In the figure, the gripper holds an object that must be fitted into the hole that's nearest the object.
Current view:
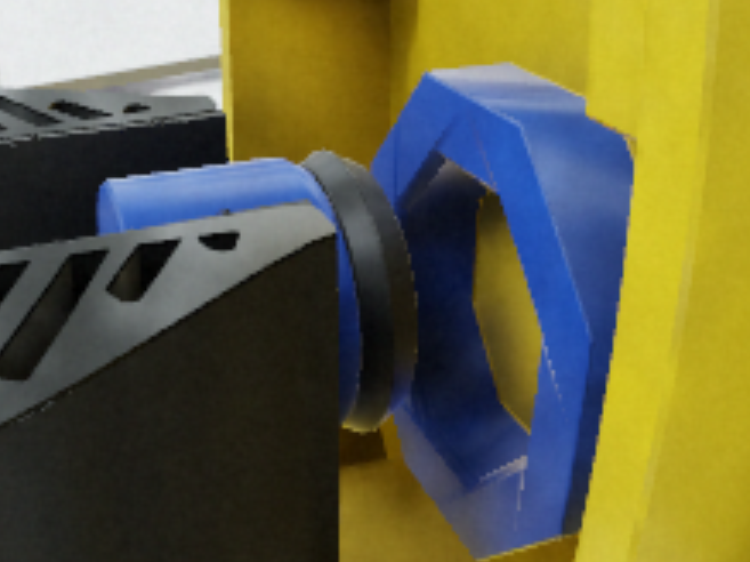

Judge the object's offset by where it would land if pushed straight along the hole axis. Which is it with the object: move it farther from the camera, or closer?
Move it closer to the camera, 2.6 mm.
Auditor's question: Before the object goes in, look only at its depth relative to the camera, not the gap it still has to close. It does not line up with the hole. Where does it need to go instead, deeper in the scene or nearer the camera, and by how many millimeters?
Nearer the camera, 2.6 mm
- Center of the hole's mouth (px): (454, 324)
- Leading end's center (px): (369, 286)
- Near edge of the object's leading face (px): (419, 274)
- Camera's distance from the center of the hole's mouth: 8.2 cm
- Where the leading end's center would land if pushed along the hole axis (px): (433, 276)
